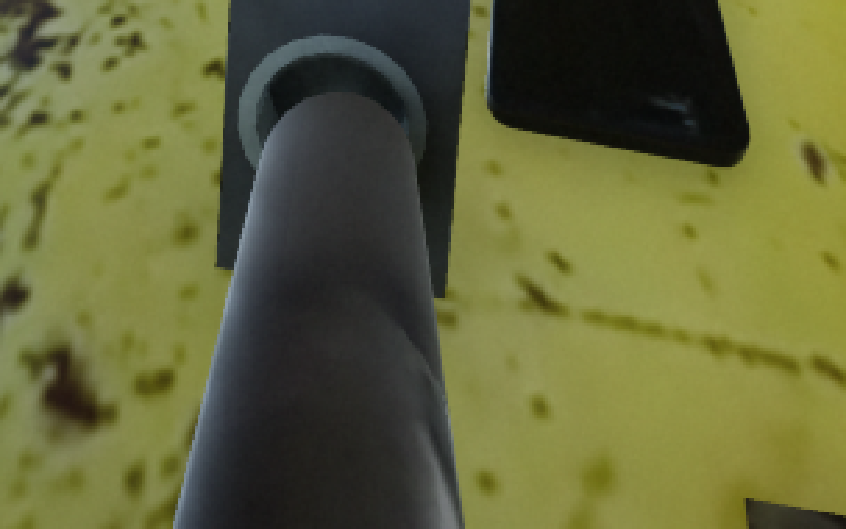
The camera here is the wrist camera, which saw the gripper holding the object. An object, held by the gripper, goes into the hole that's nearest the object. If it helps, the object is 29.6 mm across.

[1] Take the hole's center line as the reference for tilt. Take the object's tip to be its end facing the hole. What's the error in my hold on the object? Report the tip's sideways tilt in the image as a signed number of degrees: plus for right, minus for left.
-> -4°

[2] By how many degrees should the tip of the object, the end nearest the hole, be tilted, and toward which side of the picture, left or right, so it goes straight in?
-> 4° to the right
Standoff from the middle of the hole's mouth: 6.4 mm
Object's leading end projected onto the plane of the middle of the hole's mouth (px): (341, 150)
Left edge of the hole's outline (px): (256, 107)
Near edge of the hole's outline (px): (345, 54)
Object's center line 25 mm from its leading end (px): (333, 252)
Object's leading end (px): (337, 174)
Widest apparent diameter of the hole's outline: 154 px
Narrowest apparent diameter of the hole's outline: 140 px

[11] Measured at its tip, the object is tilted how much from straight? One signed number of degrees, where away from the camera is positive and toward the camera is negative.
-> +14°

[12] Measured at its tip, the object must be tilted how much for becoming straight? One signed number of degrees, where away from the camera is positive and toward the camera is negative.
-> -14°

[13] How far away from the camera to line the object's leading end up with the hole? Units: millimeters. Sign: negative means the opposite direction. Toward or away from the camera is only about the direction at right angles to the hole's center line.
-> -4.8
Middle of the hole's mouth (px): (331, 125)
